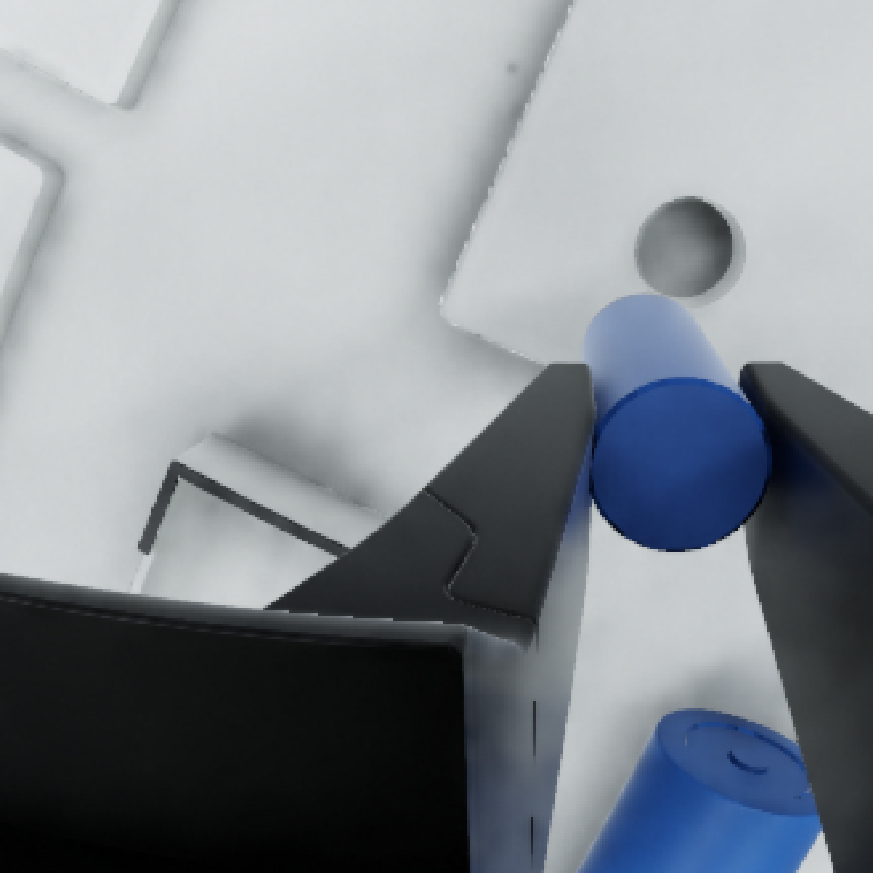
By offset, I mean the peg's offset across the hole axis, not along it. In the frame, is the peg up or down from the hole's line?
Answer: It's down from the line in the frame.

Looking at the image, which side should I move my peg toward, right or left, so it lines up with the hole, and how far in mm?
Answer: Right, 8.4 mm

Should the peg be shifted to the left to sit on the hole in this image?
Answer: No

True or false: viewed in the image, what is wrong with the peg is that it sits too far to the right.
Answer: False

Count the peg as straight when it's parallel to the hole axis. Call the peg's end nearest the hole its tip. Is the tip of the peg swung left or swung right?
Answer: It's swung left.

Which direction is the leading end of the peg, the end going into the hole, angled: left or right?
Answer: left

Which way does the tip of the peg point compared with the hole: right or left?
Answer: Left

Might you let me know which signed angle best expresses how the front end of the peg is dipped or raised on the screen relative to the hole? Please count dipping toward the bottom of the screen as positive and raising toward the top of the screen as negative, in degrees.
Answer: -3°

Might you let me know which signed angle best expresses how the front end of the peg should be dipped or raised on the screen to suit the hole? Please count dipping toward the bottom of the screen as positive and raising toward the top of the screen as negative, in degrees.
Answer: +3°

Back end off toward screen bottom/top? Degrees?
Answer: Toward screen bottom, 3°
